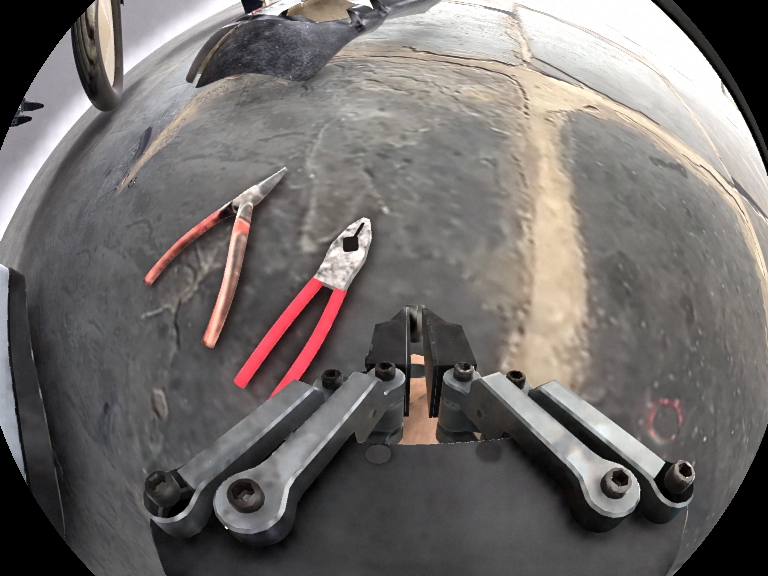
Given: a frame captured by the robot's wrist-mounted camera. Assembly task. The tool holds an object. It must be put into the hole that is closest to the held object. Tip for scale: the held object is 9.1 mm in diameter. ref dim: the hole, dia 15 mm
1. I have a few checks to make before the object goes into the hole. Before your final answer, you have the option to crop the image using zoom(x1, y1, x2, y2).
zoom(360, 270, 470, 380)
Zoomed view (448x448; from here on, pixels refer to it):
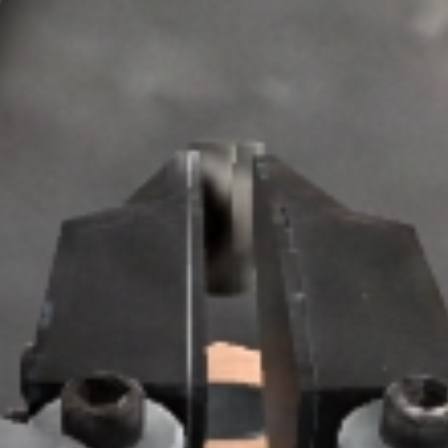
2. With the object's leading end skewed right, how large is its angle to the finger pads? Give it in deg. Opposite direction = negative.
1
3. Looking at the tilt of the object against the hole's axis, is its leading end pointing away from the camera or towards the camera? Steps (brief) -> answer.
If it were straight, the object would be seen about 72° from end-on
It's seen about 80° from end-on
Its tail end leans 80 - 72 = 8° away from the camera, so its leading end points towards the camera
Answer: towards
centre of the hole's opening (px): [224, 409]
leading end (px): [222, 289]
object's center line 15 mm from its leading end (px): [224, 165]
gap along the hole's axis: 14.6 mm
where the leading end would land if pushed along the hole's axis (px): [219, 400]
